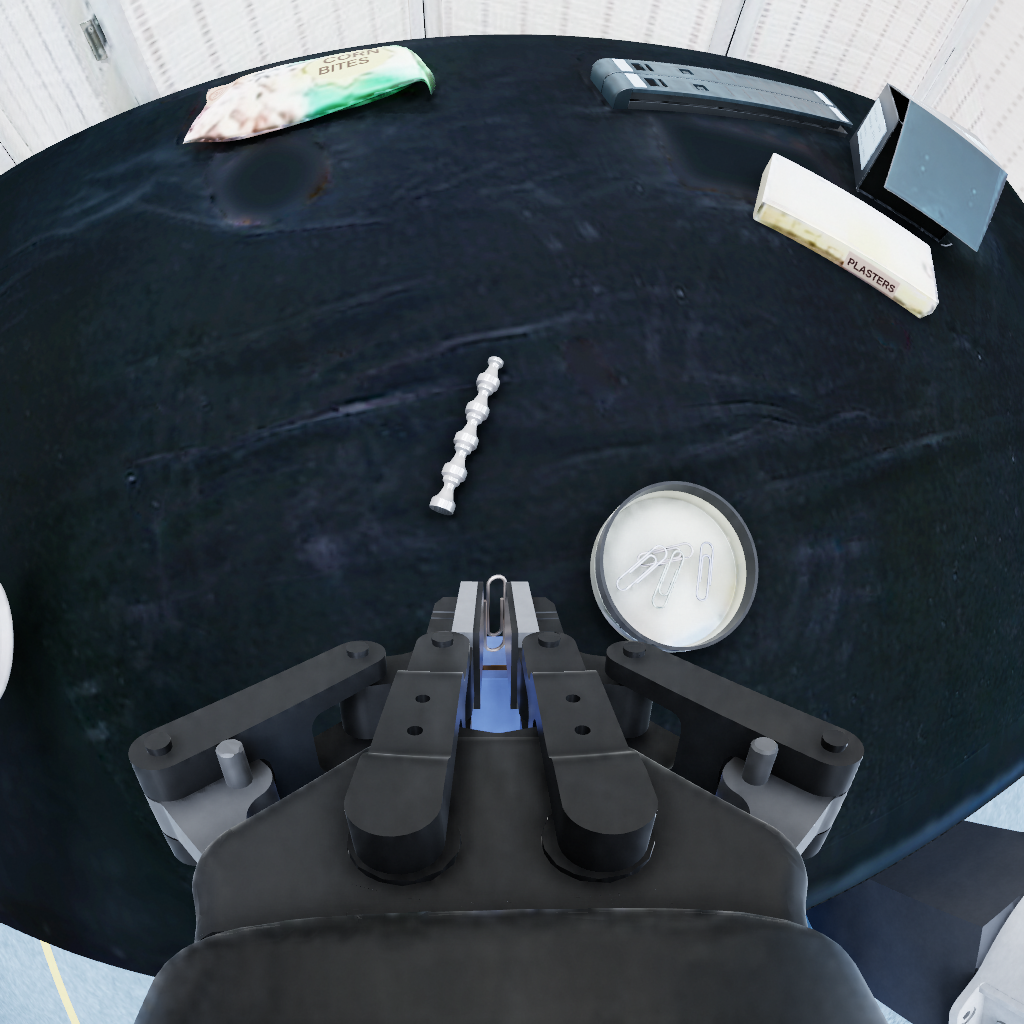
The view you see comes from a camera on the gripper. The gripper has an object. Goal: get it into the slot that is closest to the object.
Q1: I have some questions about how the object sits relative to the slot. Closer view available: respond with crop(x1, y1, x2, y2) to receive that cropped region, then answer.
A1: crop(400, 530, 550, 680)
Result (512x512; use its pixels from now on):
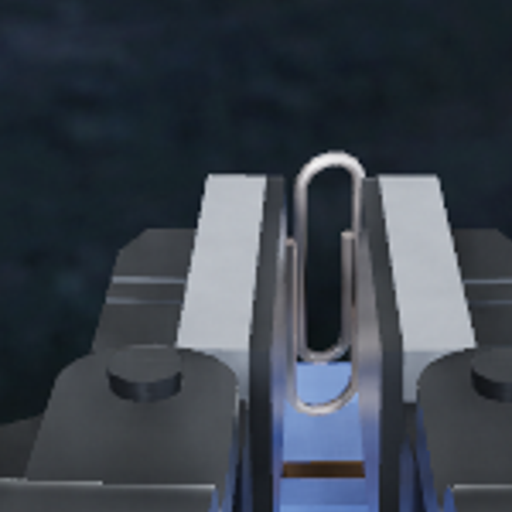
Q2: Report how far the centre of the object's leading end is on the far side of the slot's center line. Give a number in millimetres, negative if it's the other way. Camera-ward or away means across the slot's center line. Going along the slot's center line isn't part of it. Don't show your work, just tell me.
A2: -3.3
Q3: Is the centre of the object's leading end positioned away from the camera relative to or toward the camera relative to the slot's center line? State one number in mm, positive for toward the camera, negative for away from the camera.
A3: +3.3
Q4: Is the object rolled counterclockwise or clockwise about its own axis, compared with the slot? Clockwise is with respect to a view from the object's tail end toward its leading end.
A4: counterclockwise
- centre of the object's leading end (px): [323, 414]
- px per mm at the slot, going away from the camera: 5.0
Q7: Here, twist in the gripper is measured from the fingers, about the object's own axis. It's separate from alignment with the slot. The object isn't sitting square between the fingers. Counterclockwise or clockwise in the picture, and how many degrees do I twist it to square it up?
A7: Clockwise, 21°
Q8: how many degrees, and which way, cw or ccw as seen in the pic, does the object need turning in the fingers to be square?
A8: 21° cw
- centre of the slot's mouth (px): [327, 469]
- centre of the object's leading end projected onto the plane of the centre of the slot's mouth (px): [323, 486]
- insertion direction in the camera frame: [-0.02, 0.97, 0.22]
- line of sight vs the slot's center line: 60°
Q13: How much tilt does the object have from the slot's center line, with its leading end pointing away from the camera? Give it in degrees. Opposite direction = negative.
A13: +10
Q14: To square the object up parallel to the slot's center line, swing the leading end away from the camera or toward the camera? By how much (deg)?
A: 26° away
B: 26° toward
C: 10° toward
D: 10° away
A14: C
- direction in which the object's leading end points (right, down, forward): [-0.02, 0.92, 0.38]
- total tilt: 10°
